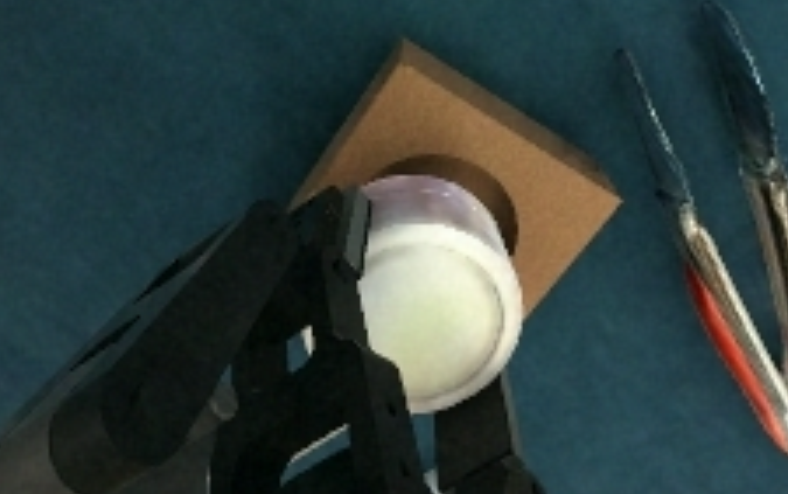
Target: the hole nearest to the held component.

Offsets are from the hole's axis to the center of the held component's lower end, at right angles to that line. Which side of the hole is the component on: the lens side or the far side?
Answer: the lens side

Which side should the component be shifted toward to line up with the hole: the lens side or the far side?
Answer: the far side

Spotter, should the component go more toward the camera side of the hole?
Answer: No

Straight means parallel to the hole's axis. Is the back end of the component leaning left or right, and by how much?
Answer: Right, 3°

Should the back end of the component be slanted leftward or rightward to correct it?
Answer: It should be slanted leftward.

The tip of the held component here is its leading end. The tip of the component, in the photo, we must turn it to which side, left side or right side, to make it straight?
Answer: right

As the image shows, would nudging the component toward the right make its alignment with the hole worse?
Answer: No

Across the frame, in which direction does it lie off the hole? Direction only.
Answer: left
